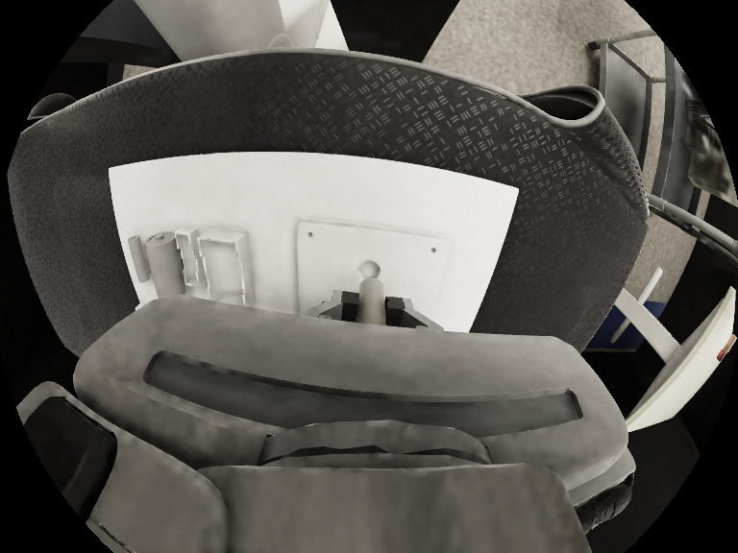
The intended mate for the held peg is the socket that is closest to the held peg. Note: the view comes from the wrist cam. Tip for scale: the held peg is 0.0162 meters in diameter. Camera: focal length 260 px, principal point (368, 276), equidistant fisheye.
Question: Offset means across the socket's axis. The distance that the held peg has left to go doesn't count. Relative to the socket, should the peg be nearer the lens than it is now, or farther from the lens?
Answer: Farther

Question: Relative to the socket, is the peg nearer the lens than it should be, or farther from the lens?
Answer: Nearer

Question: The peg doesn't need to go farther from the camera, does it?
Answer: Yes, it does.

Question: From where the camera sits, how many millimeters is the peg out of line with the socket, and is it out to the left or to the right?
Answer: 2.6 mm, to the right

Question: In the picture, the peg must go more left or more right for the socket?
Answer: More left

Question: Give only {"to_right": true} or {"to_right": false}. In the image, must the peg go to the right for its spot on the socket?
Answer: {"to_right": false}
